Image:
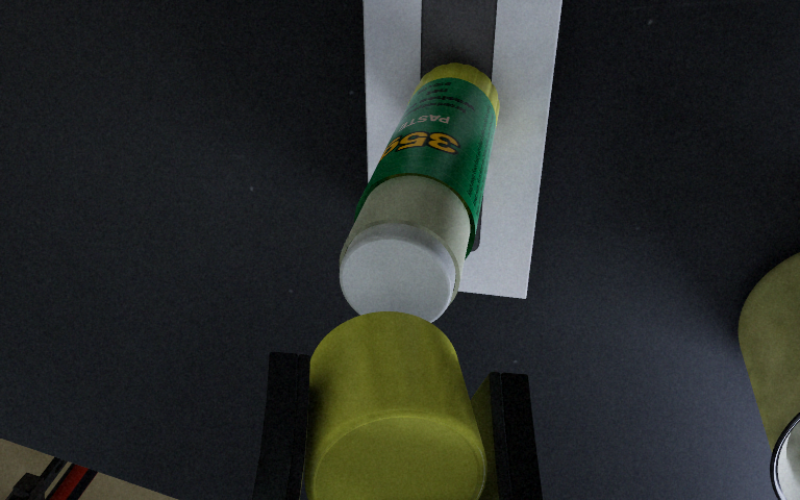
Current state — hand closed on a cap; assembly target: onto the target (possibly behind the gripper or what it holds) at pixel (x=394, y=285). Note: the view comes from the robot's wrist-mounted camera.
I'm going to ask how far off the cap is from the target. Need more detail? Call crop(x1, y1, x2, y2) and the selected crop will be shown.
crop(140, 110, 530, 500)
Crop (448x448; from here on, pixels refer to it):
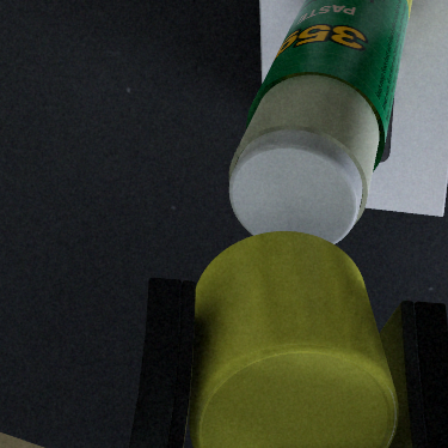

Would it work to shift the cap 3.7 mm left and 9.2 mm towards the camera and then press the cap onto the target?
No. Tilt the cap's back end 14° left and 11° away from the camera, pivoting on its leading end. Then make that move, and push it straight on.
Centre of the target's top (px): (292, 201)
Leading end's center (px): (280, 305)
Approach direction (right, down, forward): [0.19, -0.53, 0.83]
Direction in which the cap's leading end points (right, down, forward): [-0.10, -0.43, 0.90]

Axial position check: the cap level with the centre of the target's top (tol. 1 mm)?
No
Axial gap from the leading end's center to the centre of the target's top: 17.3 mm
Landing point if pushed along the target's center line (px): (298, 244)
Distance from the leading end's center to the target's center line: 9.9 mm
